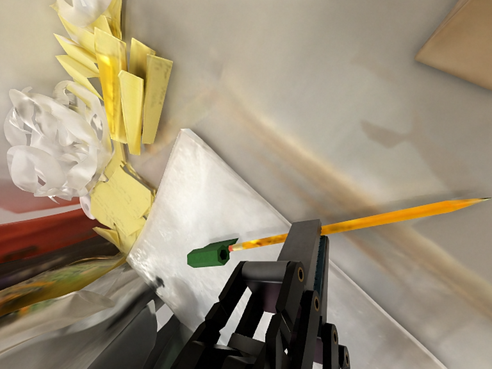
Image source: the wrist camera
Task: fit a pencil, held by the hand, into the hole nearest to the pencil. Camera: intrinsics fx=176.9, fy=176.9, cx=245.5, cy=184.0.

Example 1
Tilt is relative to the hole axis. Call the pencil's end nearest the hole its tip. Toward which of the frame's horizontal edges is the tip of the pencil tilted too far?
Toward the bottom edge

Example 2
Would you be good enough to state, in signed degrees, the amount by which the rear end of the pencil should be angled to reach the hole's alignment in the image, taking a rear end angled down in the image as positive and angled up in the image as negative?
+2°

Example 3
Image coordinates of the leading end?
[229, 248]

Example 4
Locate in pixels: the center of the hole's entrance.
[223, 254]

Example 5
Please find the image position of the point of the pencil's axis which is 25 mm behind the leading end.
[249, 244]

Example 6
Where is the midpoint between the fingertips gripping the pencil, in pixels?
[309, 234]

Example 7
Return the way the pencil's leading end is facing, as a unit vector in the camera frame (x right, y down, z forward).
[-0.83, 0.32, 0.45]

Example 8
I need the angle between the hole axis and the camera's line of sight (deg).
45

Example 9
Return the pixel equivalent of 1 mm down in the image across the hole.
1.0

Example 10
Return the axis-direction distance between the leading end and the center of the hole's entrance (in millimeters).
9.7

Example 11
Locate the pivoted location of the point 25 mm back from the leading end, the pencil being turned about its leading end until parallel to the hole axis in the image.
[247, 245]
